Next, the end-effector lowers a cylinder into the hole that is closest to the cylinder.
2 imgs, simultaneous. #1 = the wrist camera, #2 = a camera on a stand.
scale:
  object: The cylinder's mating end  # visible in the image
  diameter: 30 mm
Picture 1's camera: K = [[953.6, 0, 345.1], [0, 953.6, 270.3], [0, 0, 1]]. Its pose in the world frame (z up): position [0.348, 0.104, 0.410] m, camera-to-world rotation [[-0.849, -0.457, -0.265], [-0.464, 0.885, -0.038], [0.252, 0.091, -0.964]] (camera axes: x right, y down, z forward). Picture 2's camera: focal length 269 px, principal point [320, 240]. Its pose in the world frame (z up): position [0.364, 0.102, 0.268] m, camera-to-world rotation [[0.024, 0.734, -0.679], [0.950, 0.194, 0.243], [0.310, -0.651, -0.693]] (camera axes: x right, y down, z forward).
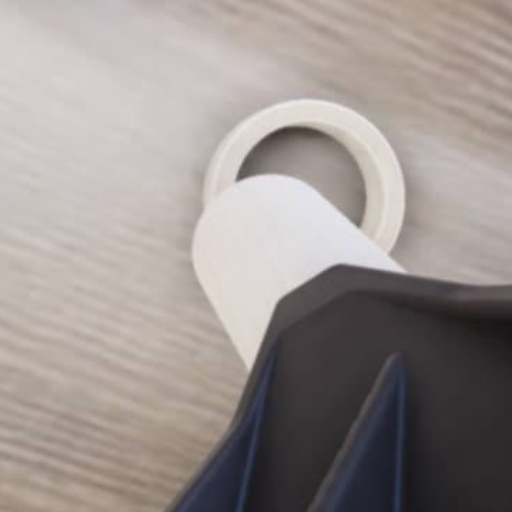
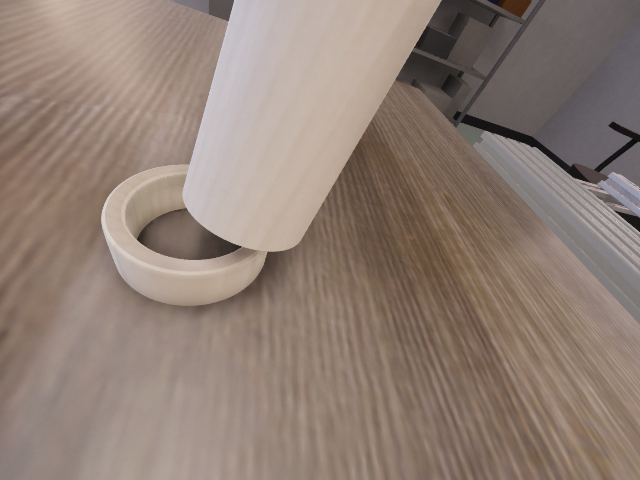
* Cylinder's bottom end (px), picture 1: [266, 246]
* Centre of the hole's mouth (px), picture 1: [311, 199]
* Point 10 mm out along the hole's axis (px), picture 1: [321, 200]
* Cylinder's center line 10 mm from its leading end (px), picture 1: [279, 263]
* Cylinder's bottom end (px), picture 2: [248, 209]
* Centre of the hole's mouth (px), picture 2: [197, 209]
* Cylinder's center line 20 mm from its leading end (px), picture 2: [281, 135]
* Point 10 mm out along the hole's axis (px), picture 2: [197, 180]
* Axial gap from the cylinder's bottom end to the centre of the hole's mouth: 8.8 mm
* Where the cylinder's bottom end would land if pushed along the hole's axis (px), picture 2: [244, 233]
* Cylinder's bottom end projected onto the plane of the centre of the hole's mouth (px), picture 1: [259, 244]
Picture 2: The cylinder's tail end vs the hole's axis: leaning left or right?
Right
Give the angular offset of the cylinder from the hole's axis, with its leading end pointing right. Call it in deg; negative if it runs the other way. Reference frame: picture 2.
-13
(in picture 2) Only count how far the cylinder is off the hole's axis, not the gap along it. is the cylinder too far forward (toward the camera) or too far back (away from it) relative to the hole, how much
too far forward, 7.4 mm
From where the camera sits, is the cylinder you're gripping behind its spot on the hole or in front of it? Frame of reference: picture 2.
In front
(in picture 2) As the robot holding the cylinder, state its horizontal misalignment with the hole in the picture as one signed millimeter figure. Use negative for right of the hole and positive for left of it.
-12.4 mm
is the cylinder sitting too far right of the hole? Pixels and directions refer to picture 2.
yes
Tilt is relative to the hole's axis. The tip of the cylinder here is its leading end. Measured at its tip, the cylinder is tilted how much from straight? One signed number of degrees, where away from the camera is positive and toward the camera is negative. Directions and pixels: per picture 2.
-10°
